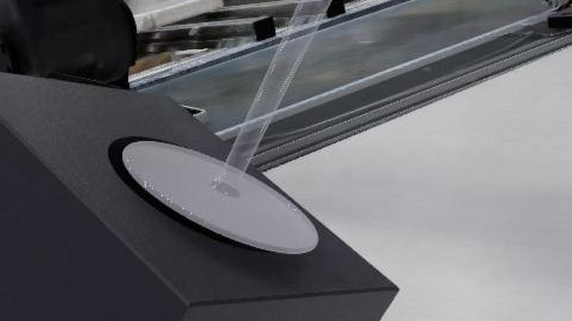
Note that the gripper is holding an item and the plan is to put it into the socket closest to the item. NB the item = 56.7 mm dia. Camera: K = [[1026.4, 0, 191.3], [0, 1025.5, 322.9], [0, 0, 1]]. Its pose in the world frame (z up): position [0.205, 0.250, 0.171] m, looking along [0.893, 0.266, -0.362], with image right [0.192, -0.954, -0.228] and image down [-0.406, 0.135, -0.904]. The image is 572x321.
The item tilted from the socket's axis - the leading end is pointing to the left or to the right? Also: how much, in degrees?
2 deg right
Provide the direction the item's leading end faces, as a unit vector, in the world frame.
[-0.05, 0.61, -0.79]
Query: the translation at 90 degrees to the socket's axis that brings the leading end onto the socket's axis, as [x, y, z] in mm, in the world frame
[7.8, 3.5, 2.9]
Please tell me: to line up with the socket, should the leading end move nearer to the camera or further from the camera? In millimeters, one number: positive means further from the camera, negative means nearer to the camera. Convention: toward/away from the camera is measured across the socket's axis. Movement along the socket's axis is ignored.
7.9
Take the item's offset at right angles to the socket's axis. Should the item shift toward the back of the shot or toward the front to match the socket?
Toward the back
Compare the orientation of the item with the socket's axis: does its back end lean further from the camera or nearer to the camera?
Further
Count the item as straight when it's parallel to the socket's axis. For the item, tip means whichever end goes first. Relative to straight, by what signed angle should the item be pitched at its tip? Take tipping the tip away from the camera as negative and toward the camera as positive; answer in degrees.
-3°
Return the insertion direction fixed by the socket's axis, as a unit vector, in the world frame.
[0.00, 0.63, -0.78]
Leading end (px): [220, 197]
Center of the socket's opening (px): [204, 192]
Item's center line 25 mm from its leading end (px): [261, 113]
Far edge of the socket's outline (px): [220, 163]
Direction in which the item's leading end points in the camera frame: [-0.41, 0.82, 0.40]
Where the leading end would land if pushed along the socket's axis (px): [214, 208]
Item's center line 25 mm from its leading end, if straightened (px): [263, 115]
